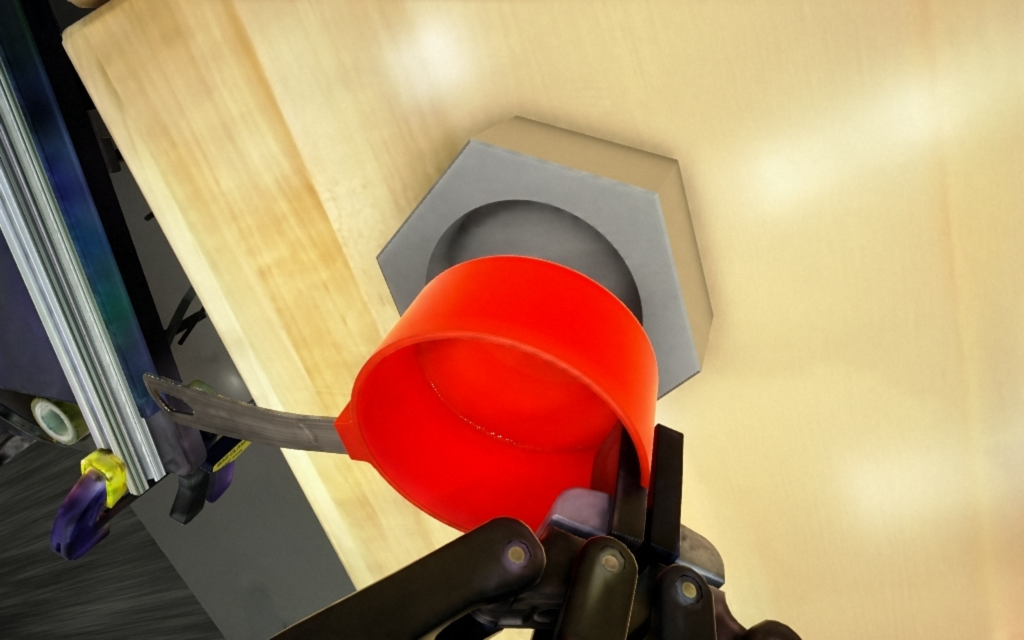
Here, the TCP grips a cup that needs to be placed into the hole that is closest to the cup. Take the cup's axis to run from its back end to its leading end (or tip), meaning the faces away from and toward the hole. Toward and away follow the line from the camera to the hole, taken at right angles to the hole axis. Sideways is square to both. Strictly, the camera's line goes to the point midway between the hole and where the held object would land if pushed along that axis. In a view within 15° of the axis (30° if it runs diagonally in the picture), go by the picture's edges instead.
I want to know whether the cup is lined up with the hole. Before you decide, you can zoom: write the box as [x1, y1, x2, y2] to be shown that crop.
[250, 80, 810, 640]
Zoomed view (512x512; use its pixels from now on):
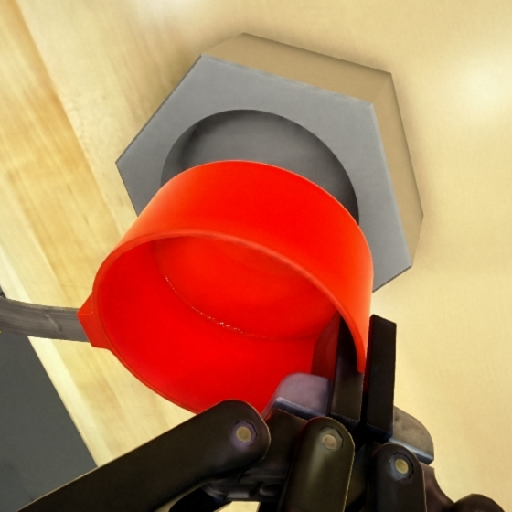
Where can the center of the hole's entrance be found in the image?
[254, 211]
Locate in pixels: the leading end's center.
[255, 256]
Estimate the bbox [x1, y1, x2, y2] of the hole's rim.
[160, 109, 359, 300]
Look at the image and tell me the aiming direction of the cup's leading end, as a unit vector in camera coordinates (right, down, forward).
[0.28, -0.59, 0.75]
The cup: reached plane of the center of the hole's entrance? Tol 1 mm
no
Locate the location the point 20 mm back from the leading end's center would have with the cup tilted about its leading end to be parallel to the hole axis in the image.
[231, 292]
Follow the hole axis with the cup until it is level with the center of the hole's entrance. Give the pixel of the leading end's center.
[281, 218]
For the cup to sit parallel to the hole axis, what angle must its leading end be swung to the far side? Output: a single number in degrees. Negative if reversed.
6
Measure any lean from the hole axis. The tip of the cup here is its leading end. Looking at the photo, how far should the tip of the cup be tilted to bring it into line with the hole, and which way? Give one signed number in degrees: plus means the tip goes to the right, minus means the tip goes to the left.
9°
